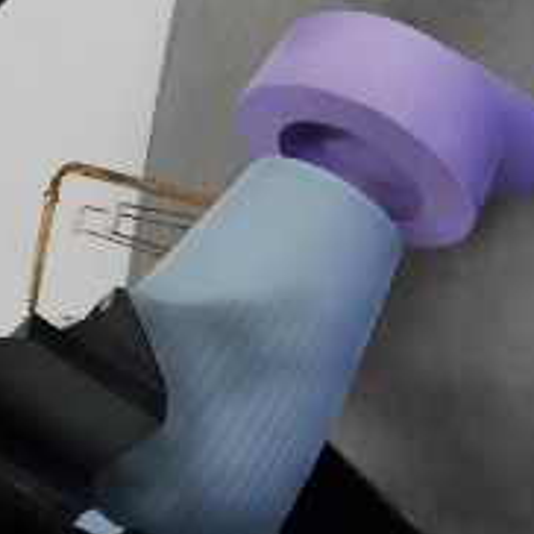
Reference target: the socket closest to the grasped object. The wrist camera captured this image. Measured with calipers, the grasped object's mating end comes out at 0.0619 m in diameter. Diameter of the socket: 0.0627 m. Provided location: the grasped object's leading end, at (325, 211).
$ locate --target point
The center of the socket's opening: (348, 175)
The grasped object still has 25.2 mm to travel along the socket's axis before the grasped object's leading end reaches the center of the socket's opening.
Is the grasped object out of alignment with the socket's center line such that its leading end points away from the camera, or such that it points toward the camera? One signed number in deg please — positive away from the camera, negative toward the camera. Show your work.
If it were straight, the grasped object would be seen about 70° from end-on
It's seen about 67° from end-on
Its tail end leans 70 - 67 = 3° toward the camera, so its leading end points away from the camera
Answer: 3
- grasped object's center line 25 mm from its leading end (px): (286, 273)
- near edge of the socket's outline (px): (368, 141)
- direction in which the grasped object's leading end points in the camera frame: [0.53, -0.75, 0.39]
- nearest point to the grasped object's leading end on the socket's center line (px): (317, 230)
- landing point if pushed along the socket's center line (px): (358, 152)
